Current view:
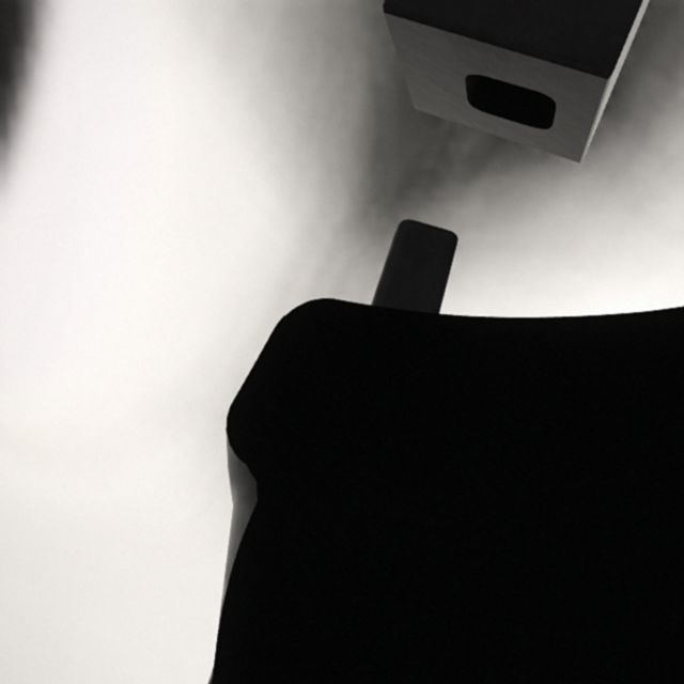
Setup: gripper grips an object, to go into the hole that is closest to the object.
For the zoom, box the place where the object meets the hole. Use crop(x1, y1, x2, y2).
crop(260, 0, 650, 390)
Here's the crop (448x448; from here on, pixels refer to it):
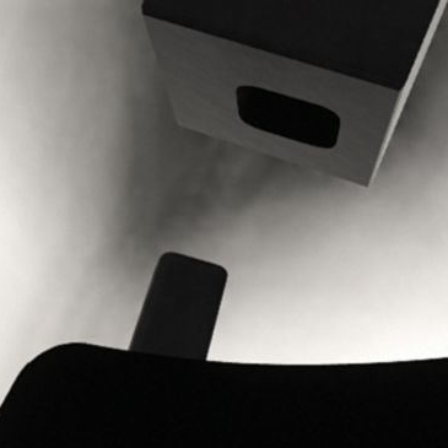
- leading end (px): x=191, y=267
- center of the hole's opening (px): x=287, y=118
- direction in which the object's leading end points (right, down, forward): [0.29, -0.95, 0.11]
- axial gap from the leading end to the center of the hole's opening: 16.8 mm
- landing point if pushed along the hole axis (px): x=246, y=133
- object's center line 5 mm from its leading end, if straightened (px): x=175, y=306
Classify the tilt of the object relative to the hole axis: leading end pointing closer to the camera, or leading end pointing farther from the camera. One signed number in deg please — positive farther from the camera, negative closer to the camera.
8
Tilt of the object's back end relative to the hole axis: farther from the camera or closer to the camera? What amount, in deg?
8 degrees closer
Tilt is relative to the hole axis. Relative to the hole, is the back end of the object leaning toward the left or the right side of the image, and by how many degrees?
Toward the right side, 6 degrees
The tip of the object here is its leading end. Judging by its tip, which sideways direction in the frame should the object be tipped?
Right
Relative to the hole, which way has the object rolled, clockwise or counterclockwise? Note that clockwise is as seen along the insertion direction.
clockwise
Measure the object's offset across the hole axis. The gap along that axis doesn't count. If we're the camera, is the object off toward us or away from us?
away from us
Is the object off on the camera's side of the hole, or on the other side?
the other side
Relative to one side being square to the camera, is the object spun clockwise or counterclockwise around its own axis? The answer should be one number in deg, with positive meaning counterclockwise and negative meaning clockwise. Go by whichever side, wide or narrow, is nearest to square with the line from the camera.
-4
